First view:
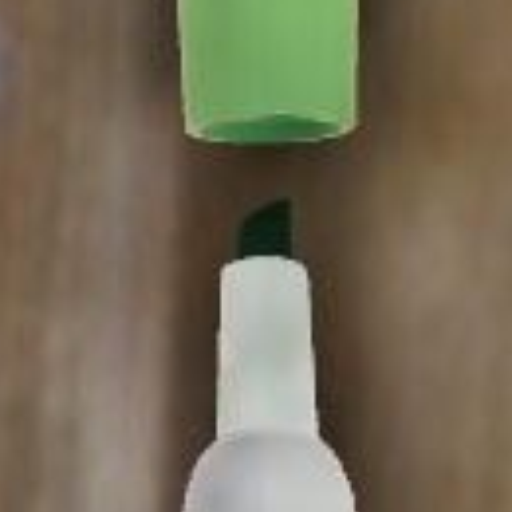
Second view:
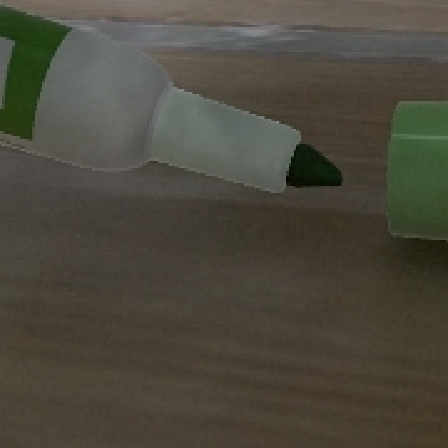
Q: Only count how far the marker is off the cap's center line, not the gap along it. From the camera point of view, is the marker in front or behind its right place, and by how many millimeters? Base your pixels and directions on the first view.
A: Behind, 2 mm

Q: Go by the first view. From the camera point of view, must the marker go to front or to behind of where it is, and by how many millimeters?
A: To front, 2 mm

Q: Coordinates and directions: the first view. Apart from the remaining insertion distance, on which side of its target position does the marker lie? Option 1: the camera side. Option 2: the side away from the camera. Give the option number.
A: 2

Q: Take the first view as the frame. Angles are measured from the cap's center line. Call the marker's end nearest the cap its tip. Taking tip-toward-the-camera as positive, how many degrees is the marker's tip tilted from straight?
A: -14.4 degrees
